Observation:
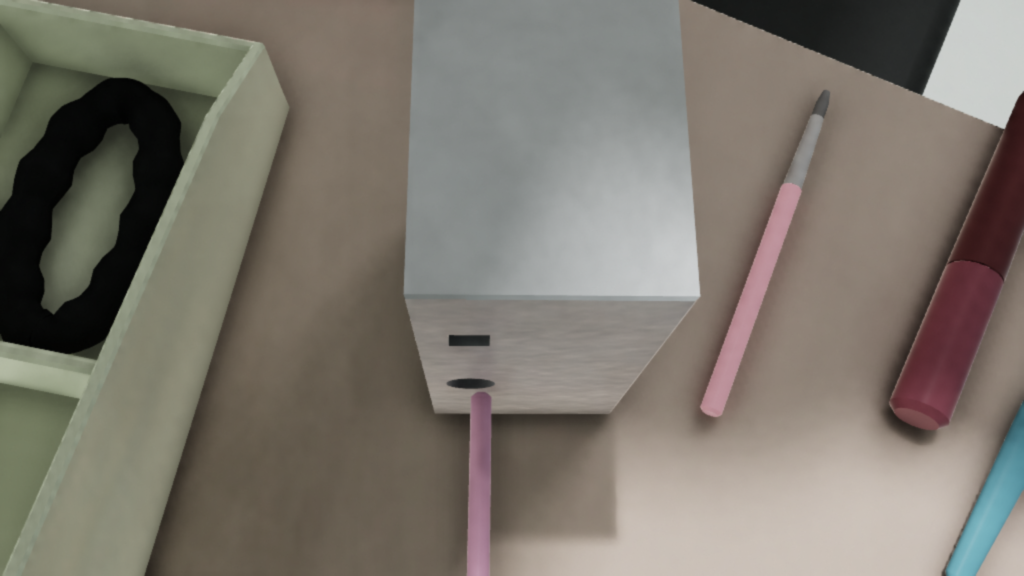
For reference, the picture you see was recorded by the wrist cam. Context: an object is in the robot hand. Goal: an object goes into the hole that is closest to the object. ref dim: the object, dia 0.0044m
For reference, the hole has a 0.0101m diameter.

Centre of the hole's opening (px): x=470, y=383
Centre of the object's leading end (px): x=481, y=394
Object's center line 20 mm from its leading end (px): x=479, y=486
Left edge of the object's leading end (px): x=470, y=393
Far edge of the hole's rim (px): x=470, y=388
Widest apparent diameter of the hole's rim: 49 px
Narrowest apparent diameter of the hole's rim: 10 px
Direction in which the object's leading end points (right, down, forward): [0.00, -0.88, 0.48]
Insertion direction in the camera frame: [0.00, -0.95, 0.31]
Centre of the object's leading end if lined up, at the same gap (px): x=470, y=389
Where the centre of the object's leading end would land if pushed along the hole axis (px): x=481, y=388

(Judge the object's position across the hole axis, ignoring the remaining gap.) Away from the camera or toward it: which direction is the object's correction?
Toward the camera.

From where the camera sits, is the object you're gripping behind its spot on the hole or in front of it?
Behind

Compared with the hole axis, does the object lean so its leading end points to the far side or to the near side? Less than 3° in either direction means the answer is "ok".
Far side

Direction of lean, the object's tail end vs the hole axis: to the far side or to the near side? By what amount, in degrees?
Near side, 10°

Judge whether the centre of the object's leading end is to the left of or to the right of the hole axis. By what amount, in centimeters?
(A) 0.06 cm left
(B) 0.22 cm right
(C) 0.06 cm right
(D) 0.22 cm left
B

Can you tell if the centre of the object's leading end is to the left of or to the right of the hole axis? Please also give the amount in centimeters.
Right, 0.22 cm
